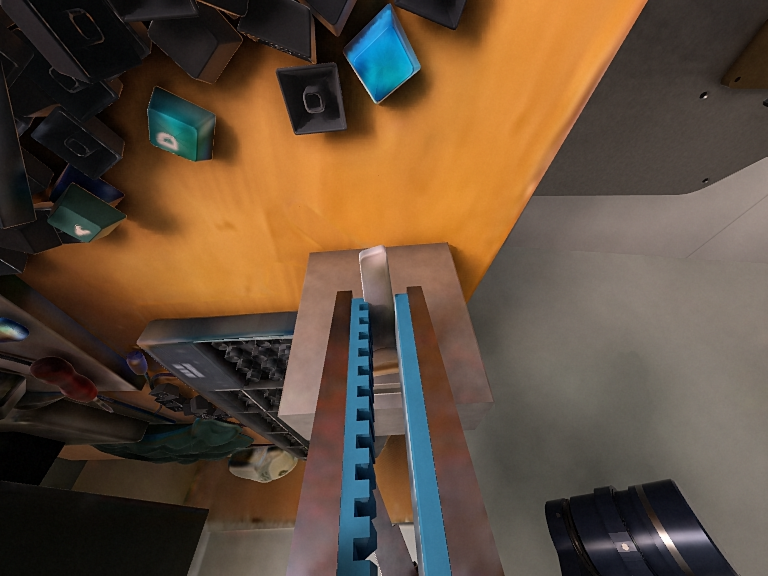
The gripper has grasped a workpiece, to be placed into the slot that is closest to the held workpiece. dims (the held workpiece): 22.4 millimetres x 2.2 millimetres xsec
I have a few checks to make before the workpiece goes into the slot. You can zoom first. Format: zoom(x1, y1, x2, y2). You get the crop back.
zoom(260, 210, 520, 470)
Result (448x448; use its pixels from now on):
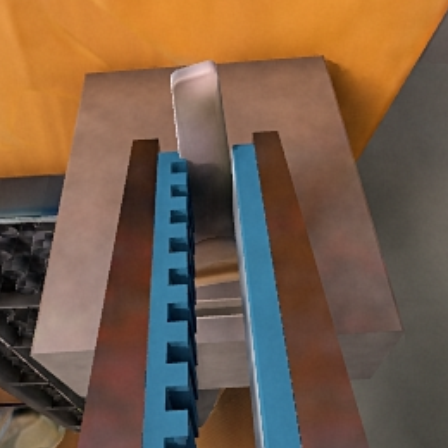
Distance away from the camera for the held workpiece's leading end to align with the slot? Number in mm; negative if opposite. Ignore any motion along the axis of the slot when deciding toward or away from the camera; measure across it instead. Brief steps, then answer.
Leading end at (219,279), slot at (221,308)
Gap along the axis ≈ 1.7 mm
Pushed straight in, it lands at (220,282)
Its miss has a component of 25.1 px away from the camera
Scale that way ≈ 4.72 px/mm
Offset = 25.1 / 4.72 = 5.3 mm
=> -5.3
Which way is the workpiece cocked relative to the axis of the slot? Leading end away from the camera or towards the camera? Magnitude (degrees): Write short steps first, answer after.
If it were straight, the workpiece would be seen about 23° from end-on
It's seen about 22° from end-on
Its tail end leans 23 - 22 = 1° towards the camera, so its leading end points away from the camera
=> Away, 1°
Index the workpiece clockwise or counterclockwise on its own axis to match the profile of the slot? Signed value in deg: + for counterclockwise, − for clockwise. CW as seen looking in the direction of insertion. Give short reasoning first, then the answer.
Across its leading end, its midline runs from (168,288) to (270,270)
Matched to the slot, that would run from (168,282) to (271,276)
So it's rolled about 7° counterclockwise
=> -7
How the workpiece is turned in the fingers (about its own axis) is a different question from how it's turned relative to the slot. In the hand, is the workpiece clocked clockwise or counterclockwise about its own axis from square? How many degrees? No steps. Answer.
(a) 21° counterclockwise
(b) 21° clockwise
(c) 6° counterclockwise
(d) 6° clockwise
c
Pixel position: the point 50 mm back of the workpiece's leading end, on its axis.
(205,123)
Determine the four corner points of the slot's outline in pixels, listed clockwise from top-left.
(165,304), (277,297), (279,311), (164,319)
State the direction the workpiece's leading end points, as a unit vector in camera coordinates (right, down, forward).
[0.05, 0.63, 0.77]
